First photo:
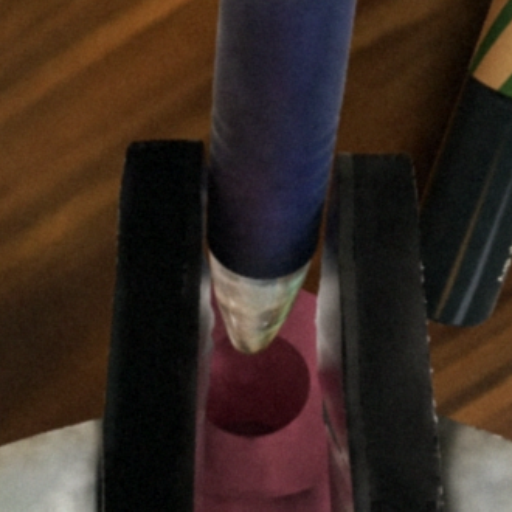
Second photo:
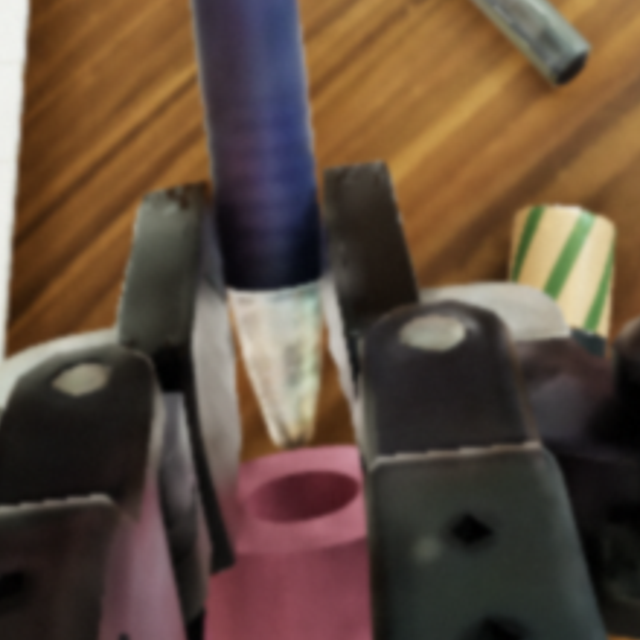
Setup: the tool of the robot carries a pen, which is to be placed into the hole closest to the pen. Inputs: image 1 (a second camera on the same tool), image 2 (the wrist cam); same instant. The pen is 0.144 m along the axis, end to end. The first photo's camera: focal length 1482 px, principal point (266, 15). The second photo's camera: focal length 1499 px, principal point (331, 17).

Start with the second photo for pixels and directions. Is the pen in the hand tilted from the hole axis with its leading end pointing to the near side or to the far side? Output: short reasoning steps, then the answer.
If it were straight, the pen would be seen about 70° from end-on
It's seen about 65° from end-on
Its rear end leans 70 - 65 = 5° to the near side, so its leading end points to the far side
Answer: Far side
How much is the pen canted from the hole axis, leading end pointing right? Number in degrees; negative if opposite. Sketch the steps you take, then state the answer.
Leading end at (293, 443)
30 mm back along its center line: (263, 171)
If it were straight, that would be at (256, 167)
The difference has a component of 6.2 px right
At about 9.64 px/mm, that's 6.2 / 9.64 = 0.6 mm
Its rear end leans asin(0.6 / 30) = 1° that way, so its leading end points left
Answer: -1
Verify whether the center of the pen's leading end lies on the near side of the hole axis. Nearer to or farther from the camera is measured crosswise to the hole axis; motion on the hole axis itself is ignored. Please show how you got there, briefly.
The second photo: leading end at (293, 443), hole at (302, 495)
The first photo: leading end at (250, 339), hole at (251, 382)
Let g be the gap along the axis, d the offset away from the second photo's camera, and s the offset to the right in the second photo
s ≈ -0.2 mm
In the second photo it looks 5.3 mm out along the axis: 0.93 g + 0.37 d = 5.3
In the first photo it looks 4.2 mm out along the axis: 0.57 g + 0.81 d + 0.09 s = 4.2
Solving: g = 5.0 mm, d = 1.7 mm
Answer: No
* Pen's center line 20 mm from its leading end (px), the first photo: (263, 223)
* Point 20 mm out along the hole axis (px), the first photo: (258, 258)
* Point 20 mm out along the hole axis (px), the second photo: (277, 311)
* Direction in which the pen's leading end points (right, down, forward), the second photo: [0.10, 0.98, 0.16]
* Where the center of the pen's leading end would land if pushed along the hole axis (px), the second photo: (299, 489)
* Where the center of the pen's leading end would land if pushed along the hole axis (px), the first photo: (249, 368)
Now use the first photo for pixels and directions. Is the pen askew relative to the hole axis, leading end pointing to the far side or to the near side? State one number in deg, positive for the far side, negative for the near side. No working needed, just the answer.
+5
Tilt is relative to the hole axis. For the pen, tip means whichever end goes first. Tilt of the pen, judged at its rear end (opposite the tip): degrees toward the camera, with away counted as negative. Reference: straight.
5°
